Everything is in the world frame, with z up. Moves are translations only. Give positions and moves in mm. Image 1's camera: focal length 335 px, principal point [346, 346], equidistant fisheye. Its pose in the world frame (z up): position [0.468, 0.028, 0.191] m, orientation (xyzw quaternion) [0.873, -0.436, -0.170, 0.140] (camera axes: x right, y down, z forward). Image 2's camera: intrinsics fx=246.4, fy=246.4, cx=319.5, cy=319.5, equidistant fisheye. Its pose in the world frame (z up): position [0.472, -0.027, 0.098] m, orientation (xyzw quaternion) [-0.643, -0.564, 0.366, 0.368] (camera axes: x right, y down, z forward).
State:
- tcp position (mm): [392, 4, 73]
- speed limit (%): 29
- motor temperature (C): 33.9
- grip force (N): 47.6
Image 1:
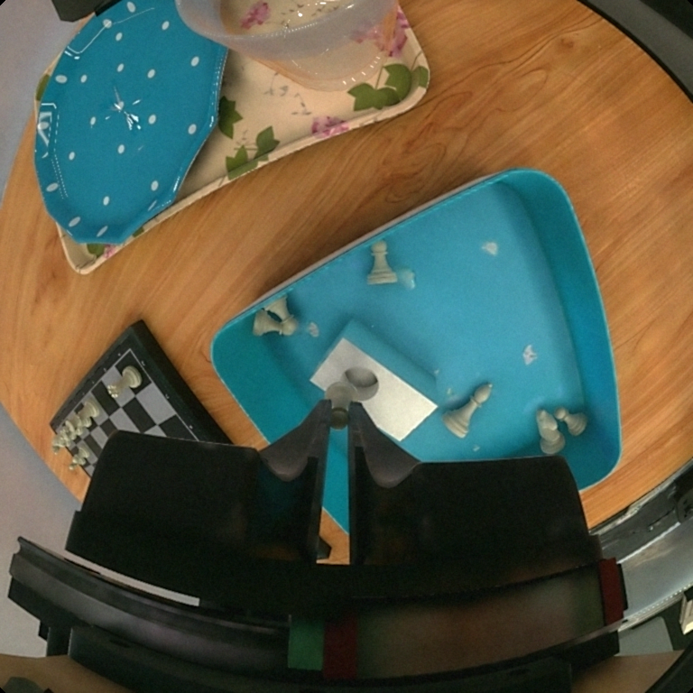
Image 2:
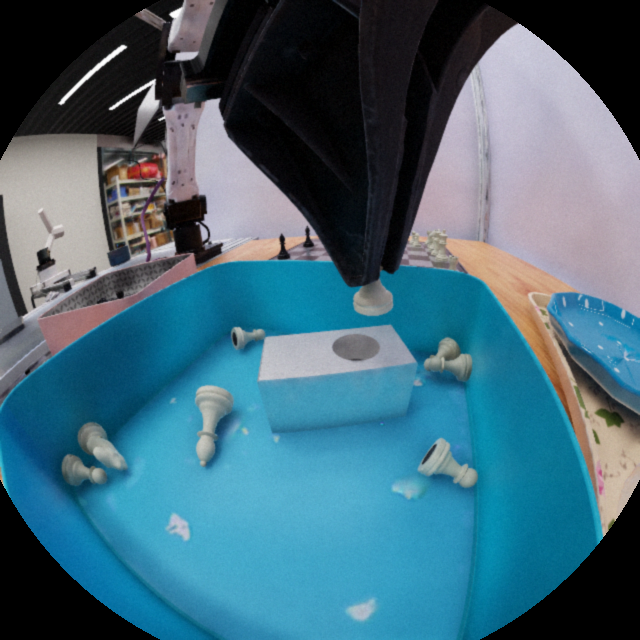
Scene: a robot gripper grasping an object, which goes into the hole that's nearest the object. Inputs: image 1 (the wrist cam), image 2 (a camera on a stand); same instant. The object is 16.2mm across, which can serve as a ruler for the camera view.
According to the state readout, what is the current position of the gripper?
[392, 4, 73]

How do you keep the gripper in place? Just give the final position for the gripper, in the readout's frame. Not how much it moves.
[392, 4, 73]
